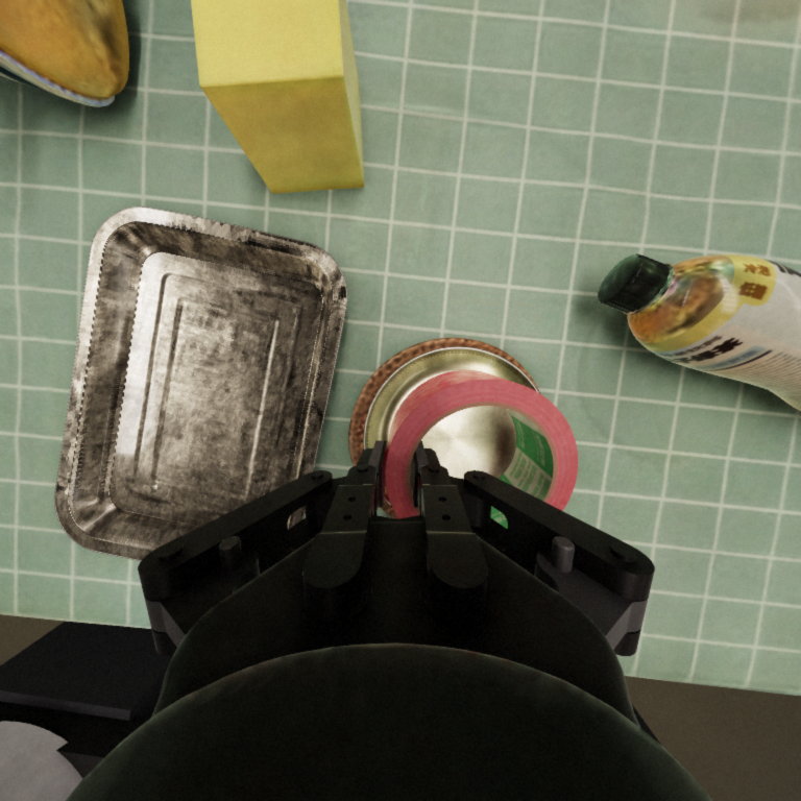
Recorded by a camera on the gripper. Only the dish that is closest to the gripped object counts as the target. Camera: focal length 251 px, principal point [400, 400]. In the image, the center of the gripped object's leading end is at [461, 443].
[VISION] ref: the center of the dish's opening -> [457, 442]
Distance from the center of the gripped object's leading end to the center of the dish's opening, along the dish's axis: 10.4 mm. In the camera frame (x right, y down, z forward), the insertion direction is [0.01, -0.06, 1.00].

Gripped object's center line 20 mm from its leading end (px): [469, 456]
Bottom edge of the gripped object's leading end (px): [457, 508]
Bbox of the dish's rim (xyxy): [367, 350, 549, 530]
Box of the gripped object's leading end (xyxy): [389, 370, 535, 508]
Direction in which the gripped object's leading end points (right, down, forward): [0.00, -0.22, 0.97]
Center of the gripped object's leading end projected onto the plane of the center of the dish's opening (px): [458, 440]
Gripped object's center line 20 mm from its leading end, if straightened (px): [469, 451]

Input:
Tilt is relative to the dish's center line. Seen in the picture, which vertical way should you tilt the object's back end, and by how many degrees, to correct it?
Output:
Up, 10°

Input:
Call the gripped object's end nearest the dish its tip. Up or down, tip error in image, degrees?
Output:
Up 10°

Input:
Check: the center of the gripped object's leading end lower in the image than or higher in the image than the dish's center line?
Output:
Higher

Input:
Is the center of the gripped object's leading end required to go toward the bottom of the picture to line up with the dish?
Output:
Yes
